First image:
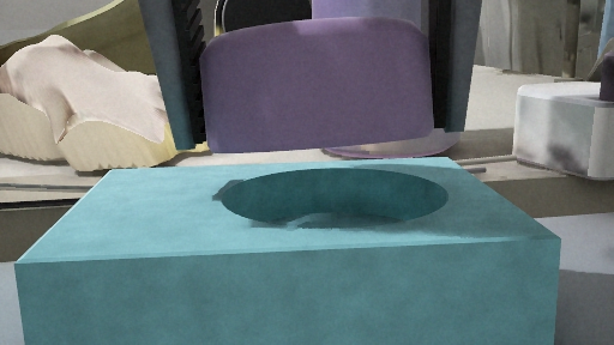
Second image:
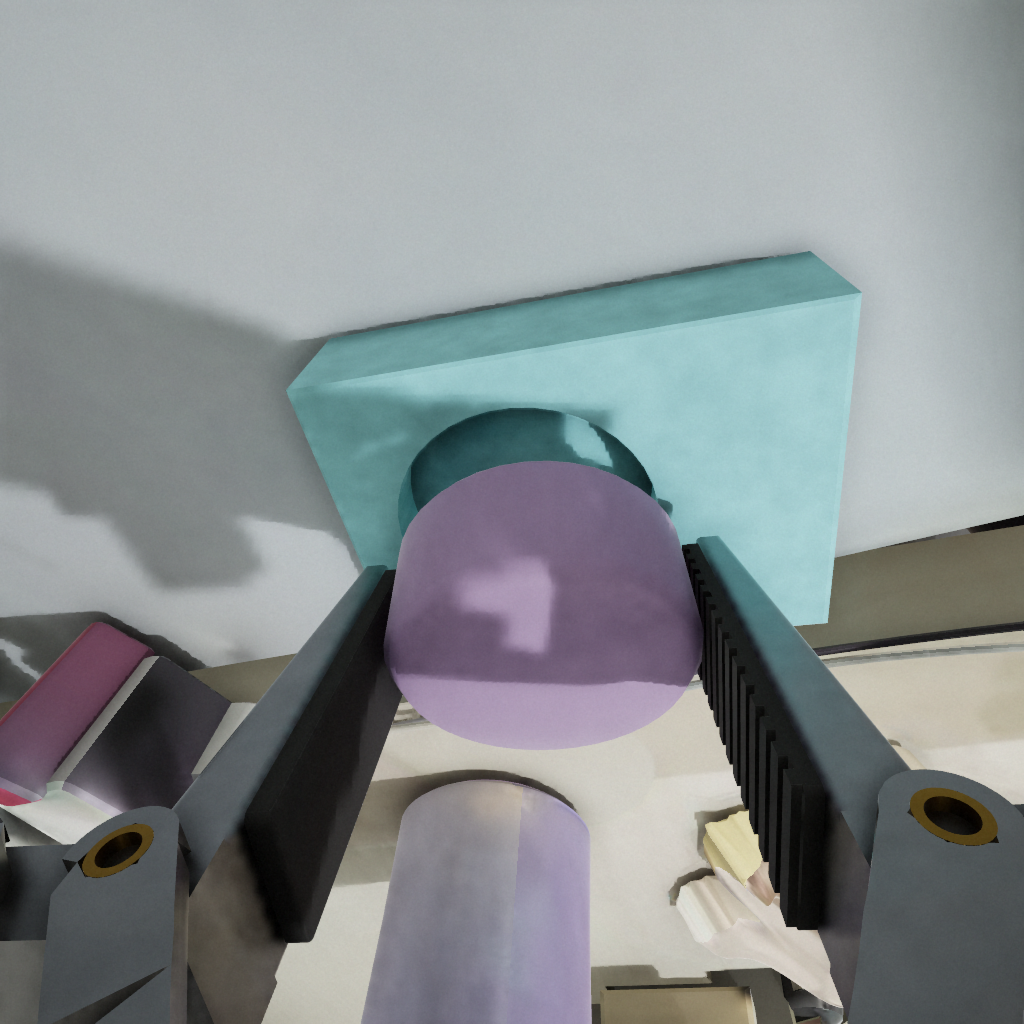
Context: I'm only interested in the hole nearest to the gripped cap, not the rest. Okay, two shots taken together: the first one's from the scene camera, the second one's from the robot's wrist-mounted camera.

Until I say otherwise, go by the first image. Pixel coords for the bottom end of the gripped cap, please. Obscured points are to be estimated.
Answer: (320, 143)
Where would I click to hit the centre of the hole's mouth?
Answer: (334, 193)
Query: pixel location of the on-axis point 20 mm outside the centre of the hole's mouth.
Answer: (333, 114)
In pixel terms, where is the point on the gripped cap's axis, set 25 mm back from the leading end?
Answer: (312, 42)
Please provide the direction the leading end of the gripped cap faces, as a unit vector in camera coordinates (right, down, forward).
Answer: [0.08, 0.99, 0.09]
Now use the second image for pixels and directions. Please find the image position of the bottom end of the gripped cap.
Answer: (539, 565)
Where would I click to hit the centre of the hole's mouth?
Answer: (526, 525)
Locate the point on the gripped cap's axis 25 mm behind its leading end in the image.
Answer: (543, 672)
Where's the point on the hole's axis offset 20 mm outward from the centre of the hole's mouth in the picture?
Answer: (521, 587)
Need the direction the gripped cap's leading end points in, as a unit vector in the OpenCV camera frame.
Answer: [0.00, -0.68, 0.73]
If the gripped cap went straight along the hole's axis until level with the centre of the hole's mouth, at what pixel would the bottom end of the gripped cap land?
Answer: (541, 527)
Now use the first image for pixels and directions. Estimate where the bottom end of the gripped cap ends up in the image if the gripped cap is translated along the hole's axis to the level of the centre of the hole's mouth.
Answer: (321, 192)
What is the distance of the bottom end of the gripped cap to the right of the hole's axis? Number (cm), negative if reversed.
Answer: -0.32
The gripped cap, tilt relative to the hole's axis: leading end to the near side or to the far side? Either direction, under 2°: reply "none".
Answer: near side
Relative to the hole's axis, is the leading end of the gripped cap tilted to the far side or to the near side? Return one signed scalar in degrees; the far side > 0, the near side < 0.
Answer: -8
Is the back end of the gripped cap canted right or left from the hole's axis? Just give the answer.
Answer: left
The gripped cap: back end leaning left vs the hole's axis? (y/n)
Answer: yes
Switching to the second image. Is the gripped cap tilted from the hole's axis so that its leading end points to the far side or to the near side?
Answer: near side
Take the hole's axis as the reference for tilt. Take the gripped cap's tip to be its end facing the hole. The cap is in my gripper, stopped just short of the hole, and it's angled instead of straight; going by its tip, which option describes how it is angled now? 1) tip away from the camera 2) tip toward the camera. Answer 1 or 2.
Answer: 2
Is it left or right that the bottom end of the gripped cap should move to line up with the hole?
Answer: left
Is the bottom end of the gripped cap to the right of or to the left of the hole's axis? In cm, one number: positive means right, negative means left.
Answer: 0.32
